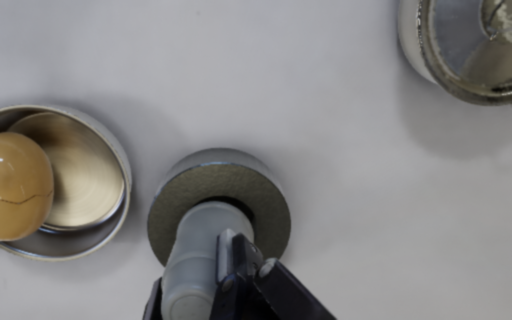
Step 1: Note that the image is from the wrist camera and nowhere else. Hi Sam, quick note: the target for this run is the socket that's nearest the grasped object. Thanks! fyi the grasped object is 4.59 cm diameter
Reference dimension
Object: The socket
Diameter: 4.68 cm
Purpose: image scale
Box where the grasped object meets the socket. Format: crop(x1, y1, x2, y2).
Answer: crop(110, 100, 330, 320)
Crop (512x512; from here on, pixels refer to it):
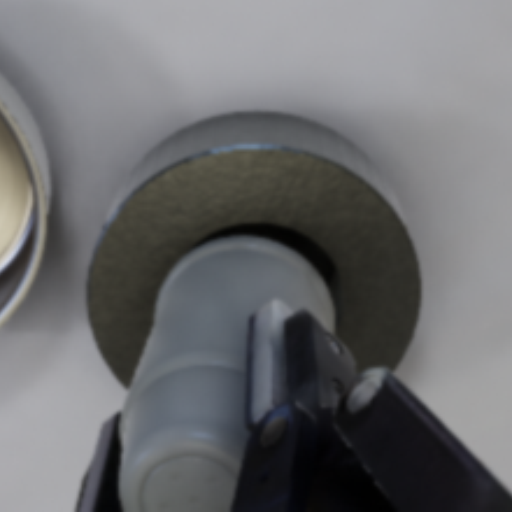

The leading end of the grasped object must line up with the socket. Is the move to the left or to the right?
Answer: right

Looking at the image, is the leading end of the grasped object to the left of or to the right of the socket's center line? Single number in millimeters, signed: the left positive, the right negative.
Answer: +2.5

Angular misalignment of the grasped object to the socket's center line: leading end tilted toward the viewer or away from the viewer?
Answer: away
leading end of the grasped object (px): [246, 316]
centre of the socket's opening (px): [256, 302]
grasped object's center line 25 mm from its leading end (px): [232, 366]
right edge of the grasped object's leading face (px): [334, 321]
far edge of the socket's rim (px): [254, 377]
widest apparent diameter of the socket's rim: 176 px
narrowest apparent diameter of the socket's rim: 154 px
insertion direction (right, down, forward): [-0.08, -0.33, 0.94]
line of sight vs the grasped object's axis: 28°
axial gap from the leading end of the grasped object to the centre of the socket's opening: 6.9 mm
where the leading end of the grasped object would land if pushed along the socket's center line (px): [247, 302]
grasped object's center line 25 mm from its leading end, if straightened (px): [244, 371]
